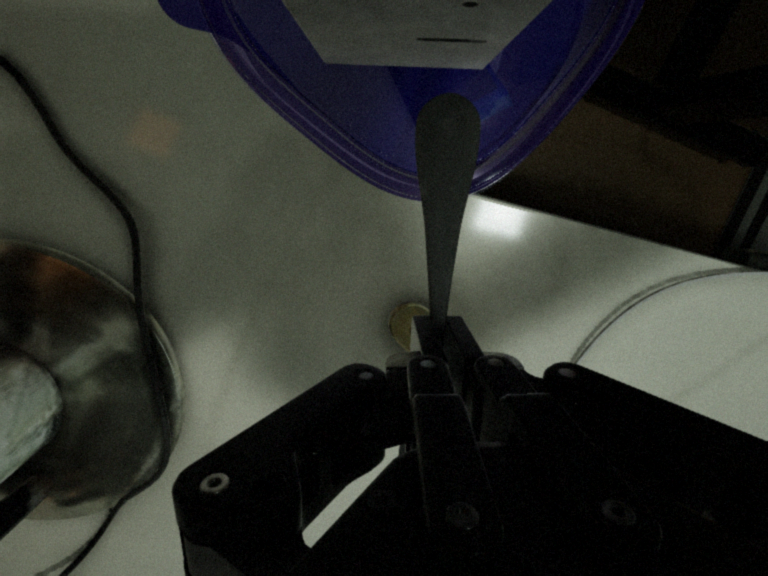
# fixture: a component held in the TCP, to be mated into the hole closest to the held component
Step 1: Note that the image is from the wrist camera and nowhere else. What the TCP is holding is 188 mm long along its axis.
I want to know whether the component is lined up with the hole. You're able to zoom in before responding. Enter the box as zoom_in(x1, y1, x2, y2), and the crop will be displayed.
zoom_in(360, 0, 710, 350)
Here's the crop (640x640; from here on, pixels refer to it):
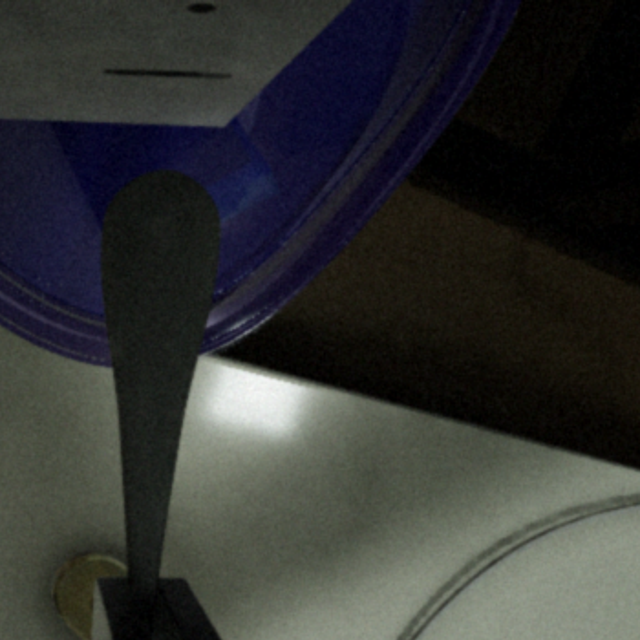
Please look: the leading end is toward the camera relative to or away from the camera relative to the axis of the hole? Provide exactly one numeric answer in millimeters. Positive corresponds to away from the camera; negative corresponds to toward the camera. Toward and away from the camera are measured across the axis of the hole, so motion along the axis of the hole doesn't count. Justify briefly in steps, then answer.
Leading end at [164, 169], hole at [168, 73]
Gap along the axis ≈ 16.9 mm
Pushed straight in, it lands at [172, 65]
Its miss has a component of 8.1 px toward the camera
Scale that way ≈ 1.52 px/mm
Offset = 8.1 / 1.52 = 5.3 mm
Answer: -5.3
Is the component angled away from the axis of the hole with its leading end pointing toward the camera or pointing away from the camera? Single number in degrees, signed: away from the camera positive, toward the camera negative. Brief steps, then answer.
If it were straight, the component would be seen about 82° from end-on
It's seen about 80° from end-on
Its tail end leans 82 - 80 = 2° toward the camera, so its leading end points away from the camera
Answer: 2
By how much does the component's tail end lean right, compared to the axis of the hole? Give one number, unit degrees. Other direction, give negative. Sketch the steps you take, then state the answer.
Leading end at [164, 169]
50 mm back along its center line: [149, 442]
If it were straight, that would be at [144, 440]
The difference has a component of 5.6 px right
At about 5.05 px/mm, that's 5.6 / 5.05 = 1.1 mm
Its tail end leans asin(1.1 / 50) = 1° that way, so its leading end points left
Answer: 1
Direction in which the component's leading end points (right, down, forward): [0.02, -0.97, -0.25]
